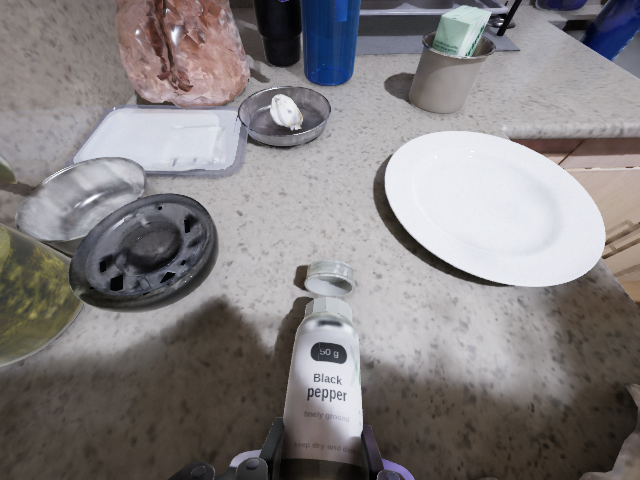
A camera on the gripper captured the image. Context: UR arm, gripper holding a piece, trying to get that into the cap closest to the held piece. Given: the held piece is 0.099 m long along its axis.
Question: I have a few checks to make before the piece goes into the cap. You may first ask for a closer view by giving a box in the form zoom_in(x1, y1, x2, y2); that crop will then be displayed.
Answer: zoom_in(180, 180, 480, 480)
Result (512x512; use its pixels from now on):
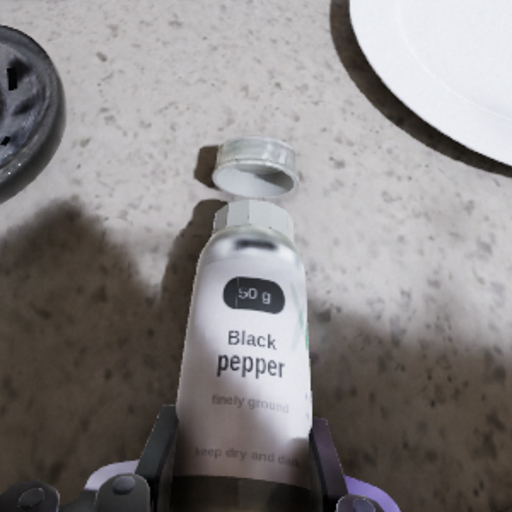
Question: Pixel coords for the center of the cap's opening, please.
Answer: (255, 181)
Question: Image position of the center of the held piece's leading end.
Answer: (253, 223)
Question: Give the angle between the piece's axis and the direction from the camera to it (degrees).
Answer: 57 deg
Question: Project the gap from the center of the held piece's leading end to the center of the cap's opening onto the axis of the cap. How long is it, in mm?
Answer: 20.8 mm
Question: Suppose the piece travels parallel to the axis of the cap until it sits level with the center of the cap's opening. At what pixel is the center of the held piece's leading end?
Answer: (255, 181)
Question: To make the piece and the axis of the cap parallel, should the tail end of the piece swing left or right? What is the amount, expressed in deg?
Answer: left, 1 deg
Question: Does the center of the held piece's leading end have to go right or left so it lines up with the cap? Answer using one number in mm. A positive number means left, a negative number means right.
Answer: +0.4
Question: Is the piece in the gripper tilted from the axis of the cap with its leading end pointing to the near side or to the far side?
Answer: far side
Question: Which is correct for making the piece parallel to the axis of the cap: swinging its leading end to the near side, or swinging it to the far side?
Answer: near side
